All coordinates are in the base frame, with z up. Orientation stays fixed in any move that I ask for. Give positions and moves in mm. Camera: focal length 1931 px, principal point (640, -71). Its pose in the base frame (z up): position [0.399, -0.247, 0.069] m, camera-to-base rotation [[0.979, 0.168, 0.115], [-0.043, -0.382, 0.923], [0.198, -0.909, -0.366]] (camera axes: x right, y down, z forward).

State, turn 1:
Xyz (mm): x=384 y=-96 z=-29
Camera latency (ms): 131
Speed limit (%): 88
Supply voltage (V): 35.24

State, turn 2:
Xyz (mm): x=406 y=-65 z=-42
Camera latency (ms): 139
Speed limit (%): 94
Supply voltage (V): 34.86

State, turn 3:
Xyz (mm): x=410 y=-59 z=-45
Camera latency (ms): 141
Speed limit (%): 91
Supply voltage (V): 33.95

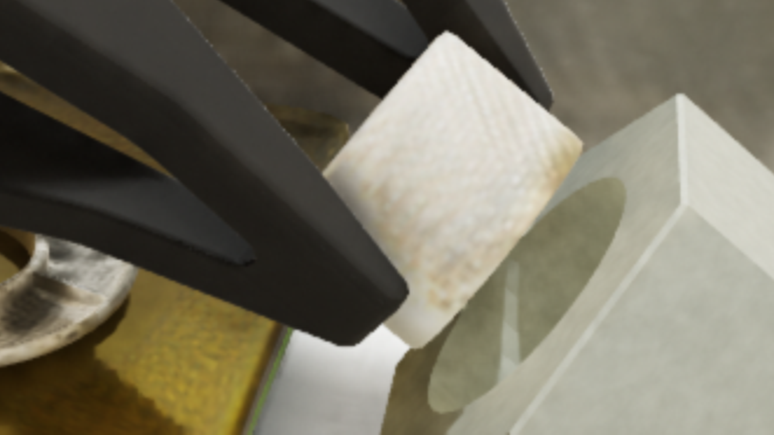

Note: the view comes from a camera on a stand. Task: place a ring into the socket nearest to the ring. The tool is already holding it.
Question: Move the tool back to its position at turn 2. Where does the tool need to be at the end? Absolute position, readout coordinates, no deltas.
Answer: x=406 y=-65 z=-42
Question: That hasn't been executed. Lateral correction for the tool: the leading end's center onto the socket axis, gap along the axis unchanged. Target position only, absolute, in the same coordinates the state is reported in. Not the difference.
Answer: x=409 y=-61 z=-46
